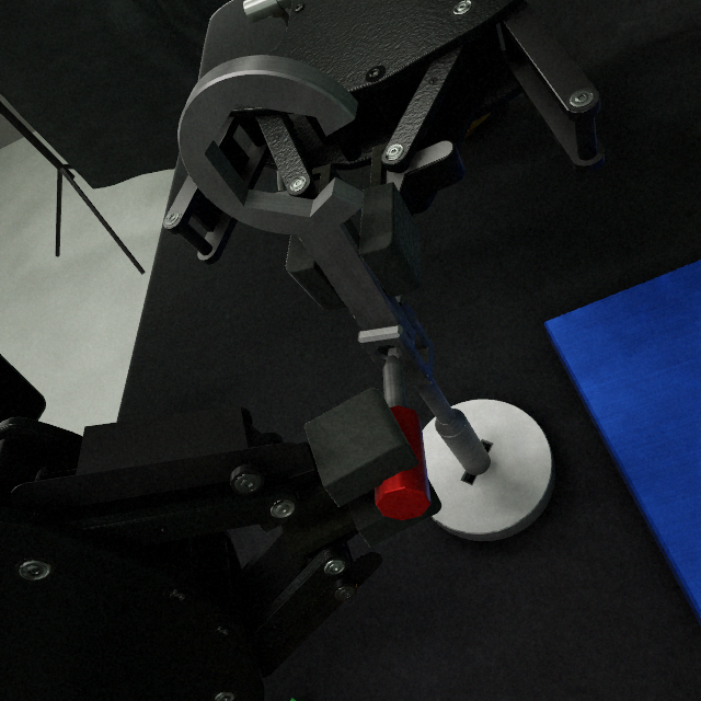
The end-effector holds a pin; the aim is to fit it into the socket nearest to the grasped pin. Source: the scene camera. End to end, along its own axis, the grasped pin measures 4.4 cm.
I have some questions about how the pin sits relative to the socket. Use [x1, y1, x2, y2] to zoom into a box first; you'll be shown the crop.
[320, 320, 480, 480]
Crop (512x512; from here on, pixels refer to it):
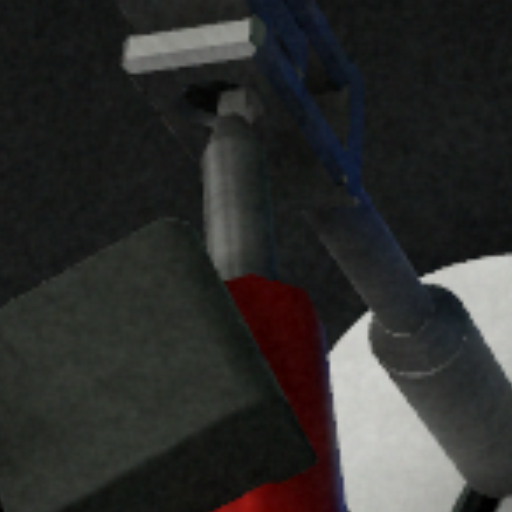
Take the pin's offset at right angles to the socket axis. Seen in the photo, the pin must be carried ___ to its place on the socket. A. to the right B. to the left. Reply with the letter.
B
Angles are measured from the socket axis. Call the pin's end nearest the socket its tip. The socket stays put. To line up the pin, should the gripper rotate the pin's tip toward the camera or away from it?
Rotate the tip 20° toward the camera.
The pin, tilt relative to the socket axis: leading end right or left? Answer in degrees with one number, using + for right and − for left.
-6
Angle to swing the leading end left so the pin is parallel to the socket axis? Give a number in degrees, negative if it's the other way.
-6
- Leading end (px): (231, 124)
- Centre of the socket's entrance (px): (218, 103)
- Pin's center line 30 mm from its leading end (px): (253, 417)
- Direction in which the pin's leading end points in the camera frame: [0.01, -0.64, 0.77]
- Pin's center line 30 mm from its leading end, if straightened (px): (197, 490)
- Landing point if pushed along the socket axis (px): (233, 98)
